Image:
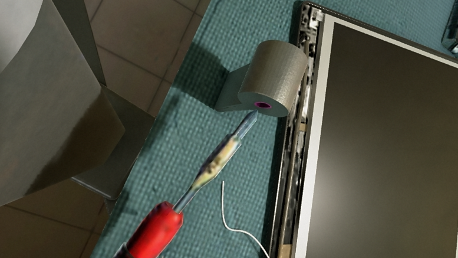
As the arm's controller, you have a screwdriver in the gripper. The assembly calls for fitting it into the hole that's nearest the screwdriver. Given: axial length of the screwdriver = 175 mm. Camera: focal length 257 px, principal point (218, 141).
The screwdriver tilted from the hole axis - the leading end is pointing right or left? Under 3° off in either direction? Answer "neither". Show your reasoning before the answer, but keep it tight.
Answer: Leading end at (257, 109)
50 mm back along its center line: (205, 180)
If it were straight, that would be at (224, 191)
The difference has a component of 22.6 px left
At about 1.8 px/mm, that's 22.6 / 1.8 = 12.6 mm
Its back end leans asin(12.6 / 50) = 15° that way, so its leading end points right
Final answer: Right
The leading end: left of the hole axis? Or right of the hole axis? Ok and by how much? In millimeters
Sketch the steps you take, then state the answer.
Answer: Leading end at (257, 109), hole at (262, 105)
Gap along the axis ≈ 2.4 mm
Pushed straight in, it lands at (258, 105)
Its miss has a component of 3.5 px left
Scale that way ≈ 1.76 px/mm
Offset = 3.5 / 1.76 = 2.0 mm
Final answer: 2.0 mm left
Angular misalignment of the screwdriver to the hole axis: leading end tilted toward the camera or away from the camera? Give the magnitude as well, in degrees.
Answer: 3° toward
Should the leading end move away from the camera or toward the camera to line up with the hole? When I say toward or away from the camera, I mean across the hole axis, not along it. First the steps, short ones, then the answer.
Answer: Leading end at (257, 109), hole at (262, 105)
Gap along the axis ≈ 2.4 mm
Pushed straight in, it lands at (258, 105)
Its miss has a component of 2.0 px away from the camera
Scale that way ≈ 0.59 px/mm
Offset = 2.0 / 0.59 = 3.4 mm
Final answer: Toward
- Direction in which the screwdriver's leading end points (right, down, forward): [0.59, -0.80, 0.07]
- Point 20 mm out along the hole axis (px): (249, 137)
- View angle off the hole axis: 71°
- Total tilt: 15°
